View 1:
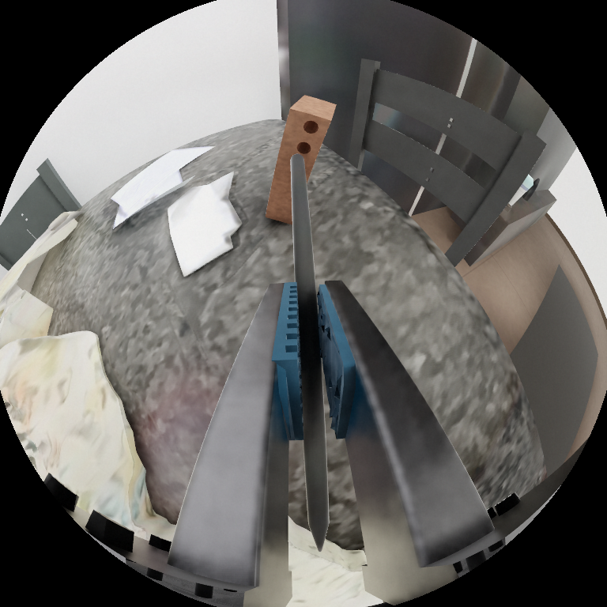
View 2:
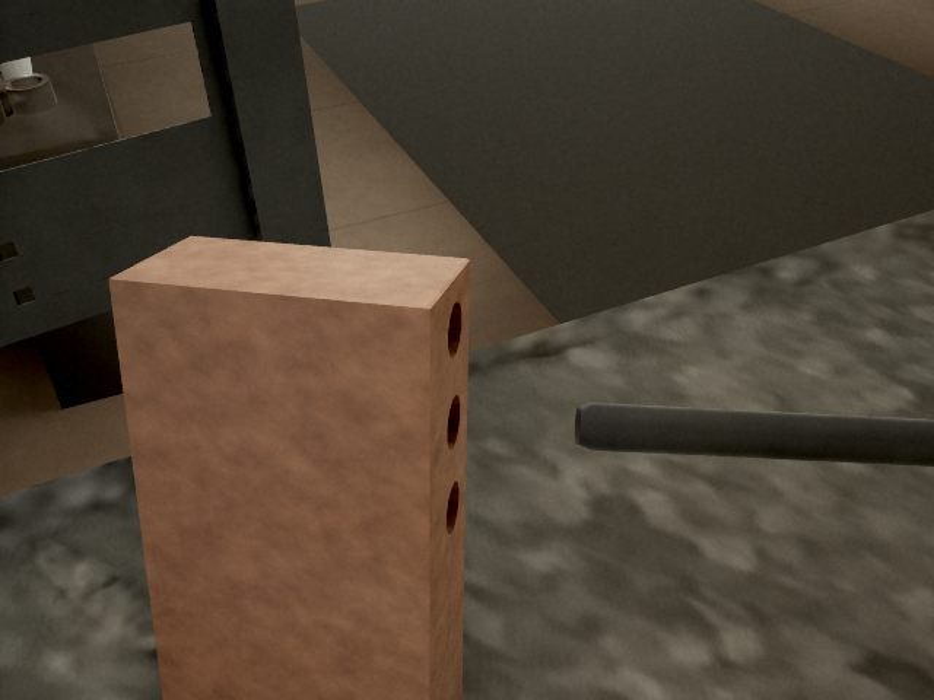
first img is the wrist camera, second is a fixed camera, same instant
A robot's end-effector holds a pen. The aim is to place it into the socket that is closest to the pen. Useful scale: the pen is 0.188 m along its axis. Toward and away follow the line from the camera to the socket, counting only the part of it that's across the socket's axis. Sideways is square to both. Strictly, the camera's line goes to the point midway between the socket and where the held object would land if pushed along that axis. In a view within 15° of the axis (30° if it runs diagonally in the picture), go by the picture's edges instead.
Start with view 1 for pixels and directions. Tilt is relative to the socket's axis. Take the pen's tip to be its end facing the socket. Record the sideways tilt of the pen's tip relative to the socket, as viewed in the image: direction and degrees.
Left, 15°
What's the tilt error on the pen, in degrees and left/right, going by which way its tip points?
15° left
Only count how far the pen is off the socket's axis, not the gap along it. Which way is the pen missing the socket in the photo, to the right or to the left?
It's missing it to the left.
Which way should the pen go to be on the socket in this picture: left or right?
right
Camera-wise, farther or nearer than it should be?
Nearer
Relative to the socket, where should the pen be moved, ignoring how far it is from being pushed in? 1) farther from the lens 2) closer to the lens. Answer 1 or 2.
1
